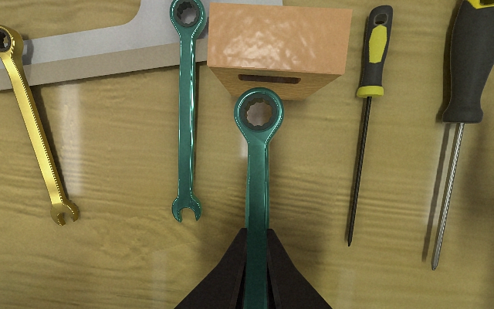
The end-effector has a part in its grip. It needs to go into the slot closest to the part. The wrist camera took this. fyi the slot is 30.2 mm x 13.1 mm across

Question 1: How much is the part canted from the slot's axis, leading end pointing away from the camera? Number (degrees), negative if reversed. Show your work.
Leading end at (259, 88)
50 mm back along its center line: (257, 187)
If it were straight, that would be at (252, 184)
The difference has a component of 3.7 px toward the camera
At about 0.51 px/mm, that's 3.7 / 0.51 = 7.3 mm
Its rear end leans asin(7.3 / 50) = 8° that way, so its leading end points away from the camera
Answer: 8
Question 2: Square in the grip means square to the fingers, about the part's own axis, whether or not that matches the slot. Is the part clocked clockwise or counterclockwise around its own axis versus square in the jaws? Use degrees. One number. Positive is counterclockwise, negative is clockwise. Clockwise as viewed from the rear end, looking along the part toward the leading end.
6
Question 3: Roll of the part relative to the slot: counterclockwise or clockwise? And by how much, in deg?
counterclockwise, 7°
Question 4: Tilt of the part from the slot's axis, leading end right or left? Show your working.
Leading end at (259, 88)
50 mm back along its center line: (257, 187)
If it were straight, that would be at (252, 184)
The difference has a component of 6.0 px right
At about 1.92 px/mm, that's 6.0 / 1.92 = 3.1 mm
Its rear end leans asin(3.1 / 50) = 4° that way, so its leading end points left
Answer: left
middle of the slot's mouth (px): (268, 79)
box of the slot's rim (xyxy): [236, 73, 302, 84]
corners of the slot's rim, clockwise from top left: (236, 73), (302, 78), (297, 84), (239, 80)
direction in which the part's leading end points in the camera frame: [0.02, -1.00, 0.02]
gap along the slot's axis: 4.1 mm
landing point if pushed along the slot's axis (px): (260, 80)
